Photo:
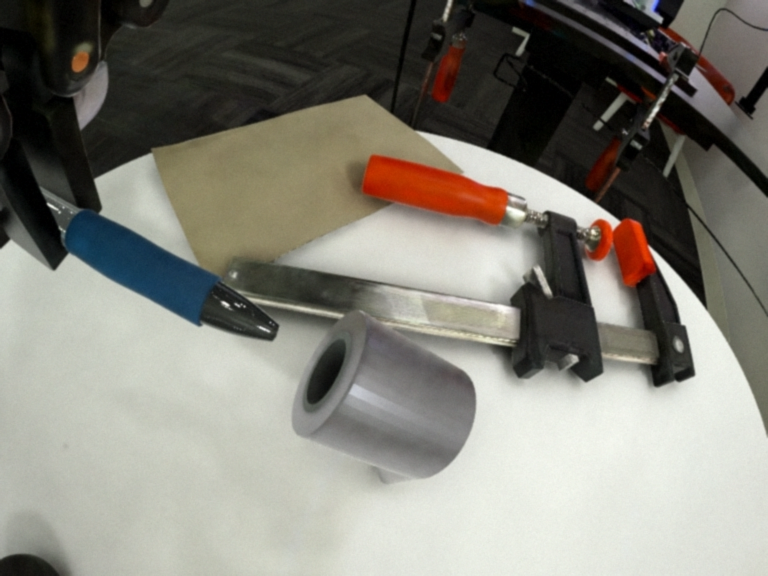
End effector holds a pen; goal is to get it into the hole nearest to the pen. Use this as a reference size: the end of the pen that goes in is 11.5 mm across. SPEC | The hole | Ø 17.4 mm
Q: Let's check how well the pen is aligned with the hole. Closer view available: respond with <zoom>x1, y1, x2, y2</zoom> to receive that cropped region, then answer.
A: <zoom>140, 120, 450, 430</zoom>
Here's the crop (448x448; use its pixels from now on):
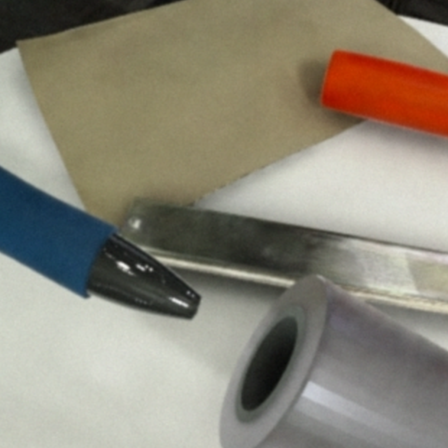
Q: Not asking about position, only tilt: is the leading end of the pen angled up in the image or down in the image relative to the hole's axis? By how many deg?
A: 4° up
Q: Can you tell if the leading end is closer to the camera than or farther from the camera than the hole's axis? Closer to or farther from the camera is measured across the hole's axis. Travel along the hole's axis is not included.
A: closer
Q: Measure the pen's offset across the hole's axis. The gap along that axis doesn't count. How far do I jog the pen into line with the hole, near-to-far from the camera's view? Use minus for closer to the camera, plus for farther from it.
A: +7.5 mm
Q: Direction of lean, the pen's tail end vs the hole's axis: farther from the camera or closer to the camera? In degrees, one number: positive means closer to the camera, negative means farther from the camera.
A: -13
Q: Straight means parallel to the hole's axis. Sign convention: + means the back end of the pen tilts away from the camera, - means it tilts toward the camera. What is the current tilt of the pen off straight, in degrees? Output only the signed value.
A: +13
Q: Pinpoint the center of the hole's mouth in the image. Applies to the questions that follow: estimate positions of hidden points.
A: [267, 362]
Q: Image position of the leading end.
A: [197, 309]
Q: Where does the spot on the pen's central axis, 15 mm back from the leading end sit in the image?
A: [105, 264]
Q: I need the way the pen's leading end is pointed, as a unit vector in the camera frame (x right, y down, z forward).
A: [0.89, 0.42, 0.15]
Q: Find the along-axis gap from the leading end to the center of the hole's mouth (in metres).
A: 0.0156
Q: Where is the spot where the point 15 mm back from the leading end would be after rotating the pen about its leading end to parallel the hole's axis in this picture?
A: [106, 256]
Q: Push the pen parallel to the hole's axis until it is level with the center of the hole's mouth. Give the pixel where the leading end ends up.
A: [288, 358]
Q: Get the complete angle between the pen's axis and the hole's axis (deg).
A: 14
